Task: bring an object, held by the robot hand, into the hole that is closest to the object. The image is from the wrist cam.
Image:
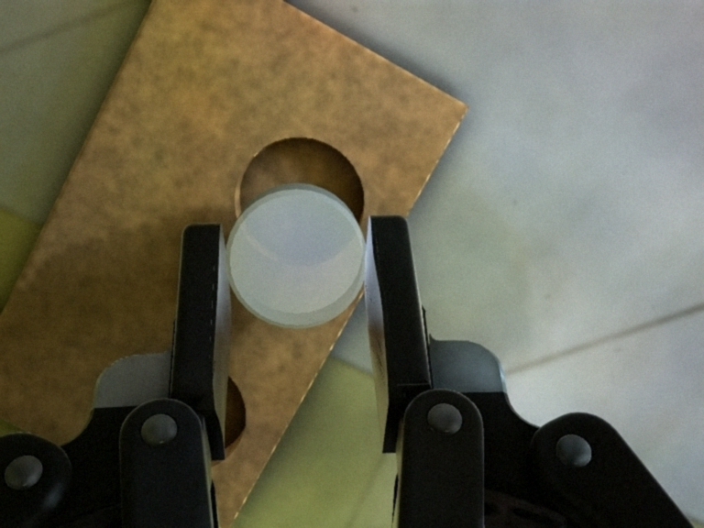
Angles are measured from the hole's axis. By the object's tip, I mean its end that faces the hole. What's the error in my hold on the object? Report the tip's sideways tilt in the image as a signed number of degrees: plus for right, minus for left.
-3.6°

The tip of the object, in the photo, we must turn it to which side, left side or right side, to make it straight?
right

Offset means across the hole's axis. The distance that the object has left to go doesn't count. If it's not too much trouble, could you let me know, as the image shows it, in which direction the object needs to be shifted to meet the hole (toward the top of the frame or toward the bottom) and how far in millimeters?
Toward the top of the frame, 8 mm

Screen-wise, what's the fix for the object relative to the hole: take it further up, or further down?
Take it further up on the screen.
